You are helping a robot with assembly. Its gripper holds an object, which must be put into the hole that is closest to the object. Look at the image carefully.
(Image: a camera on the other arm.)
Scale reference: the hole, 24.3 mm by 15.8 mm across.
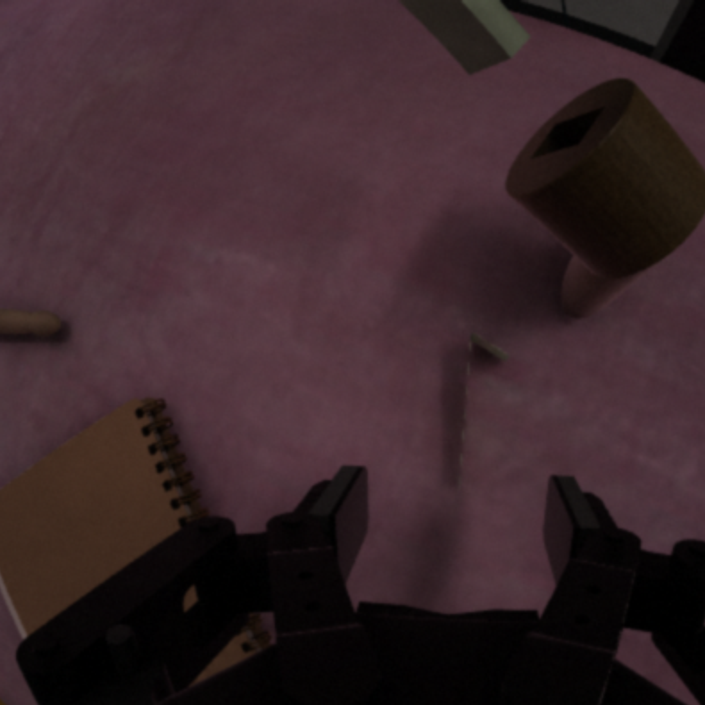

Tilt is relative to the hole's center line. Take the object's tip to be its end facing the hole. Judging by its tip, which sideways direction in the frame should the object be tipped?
Right
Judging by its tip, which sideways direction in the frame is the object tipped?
Left
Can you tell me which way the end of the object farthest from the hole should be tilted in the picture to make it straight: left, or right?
Left
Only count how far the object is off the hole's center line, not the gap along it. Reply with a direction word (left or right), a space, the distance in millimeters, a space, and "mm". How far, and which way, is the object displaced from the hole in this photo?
right 3 mm
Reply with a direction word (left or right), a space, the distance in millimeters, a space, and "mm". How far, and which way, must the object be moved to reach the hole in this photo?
left 3 mm
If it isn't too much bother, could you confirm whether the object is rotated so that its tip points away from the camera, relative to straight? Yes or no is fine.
Yes
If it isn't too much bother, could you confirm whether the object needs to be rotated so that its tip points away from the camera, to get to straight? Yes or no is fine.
No
